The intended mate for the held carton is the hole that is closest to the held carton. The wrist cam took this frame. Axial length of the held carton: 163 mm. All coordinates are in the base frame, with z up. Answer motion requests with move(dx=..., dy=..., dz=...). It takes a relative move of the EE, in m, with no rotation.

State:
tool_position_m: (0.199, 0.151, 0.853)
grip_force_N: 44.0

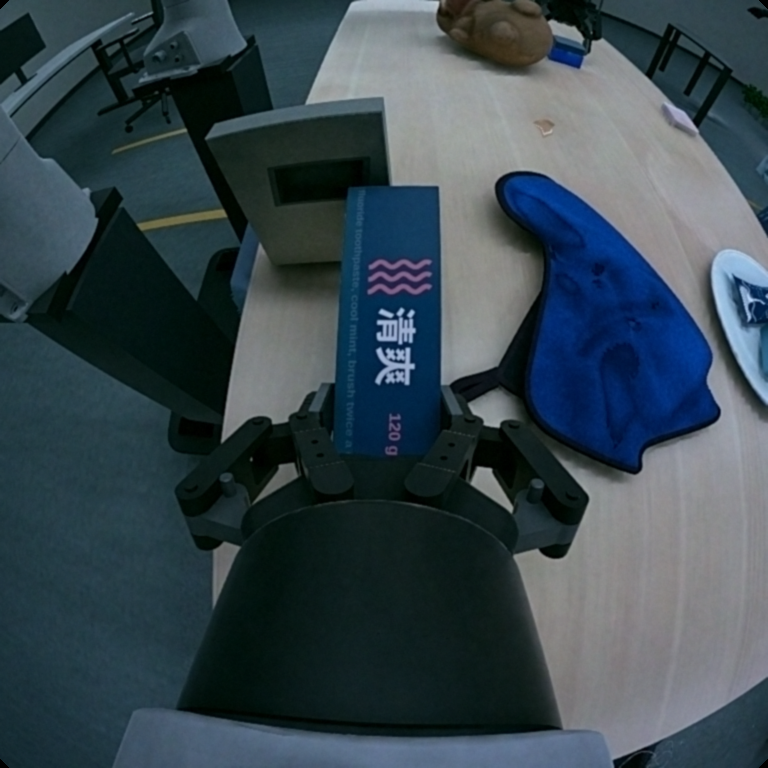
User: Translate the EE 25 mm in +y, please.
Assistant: move(dx=0.000, dy=0.025, dz=0.000)
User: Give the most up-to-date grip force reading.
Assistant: 44.0 N
